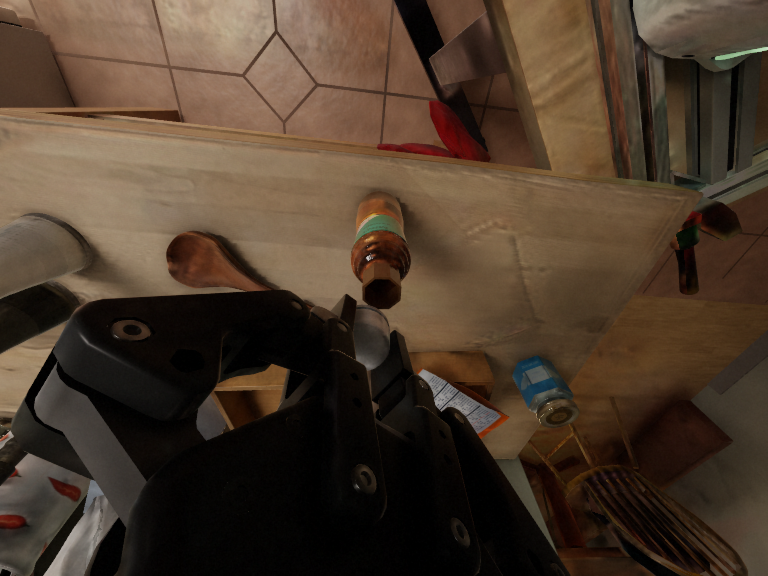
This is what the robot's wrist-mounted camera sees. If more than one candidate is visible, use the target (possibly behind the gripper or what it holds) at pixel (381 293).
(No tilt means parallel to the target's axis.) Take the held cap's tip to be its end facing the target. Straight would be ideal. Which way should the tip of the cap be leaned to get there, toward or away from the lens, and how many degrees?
Toward the lens, 13.9°

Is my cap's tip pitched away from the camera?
Yes.

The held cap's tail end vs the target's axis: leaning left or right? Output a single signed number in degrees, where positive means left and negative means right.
-1.0

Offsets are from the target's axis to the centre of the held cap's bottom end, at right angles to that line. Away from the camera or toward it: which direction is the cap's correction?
Toward the camera.
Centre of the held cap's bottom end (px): [362, 329]
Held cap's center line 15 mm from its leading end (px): [362, 343]
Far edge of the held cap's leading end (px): [362, 352]
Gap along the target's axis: 18 mm
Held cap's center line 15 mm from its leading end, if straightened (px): [361, 348]
